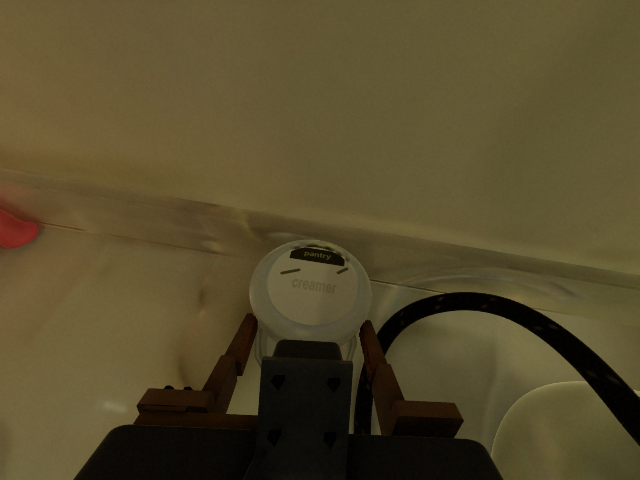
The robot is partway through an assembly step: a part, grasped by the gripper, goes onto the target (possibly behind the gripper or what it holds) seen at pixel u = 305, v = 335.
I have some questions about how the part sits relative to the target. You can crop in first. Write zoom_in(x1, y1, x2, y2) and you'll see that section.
zoom_in(180, 150, 430, 400)
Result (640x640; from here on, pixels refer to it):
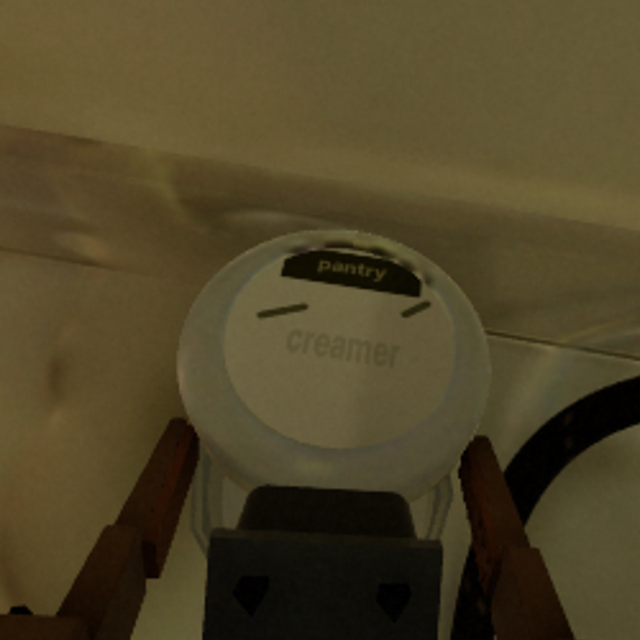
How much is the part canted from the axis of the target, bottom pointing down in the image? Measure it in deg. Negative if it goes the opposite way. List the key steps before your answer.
Bottom at (336, 366)
10 mm back along its center line: (338, 349)
If it were straight, that would be at (337, 355)
The difference has a component of 6.2 px up in the image
At about 3.29 px/mm, that's 6.2 / 3.29 = 1.9 mm
Its top leans asin(1.9 / 10) = 11° that way, so its bottom points down in the image
Final answer: 11
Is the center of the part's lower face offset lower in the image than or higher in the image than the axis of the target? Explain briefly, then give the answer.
Bottom at (336, 366), target at (321, 474)
Gap along the axis ≈ 18.6 mm
Pushed straight on, it lands at (335, 384)
Its miss has a component of 89.9 px up in the image
Scale that way ≈ 3.21 px/mm
Offset = 89.9 / 3.21 = 28.0 mm
Final answer: Higher
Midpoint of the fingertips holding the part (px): (329, 448)
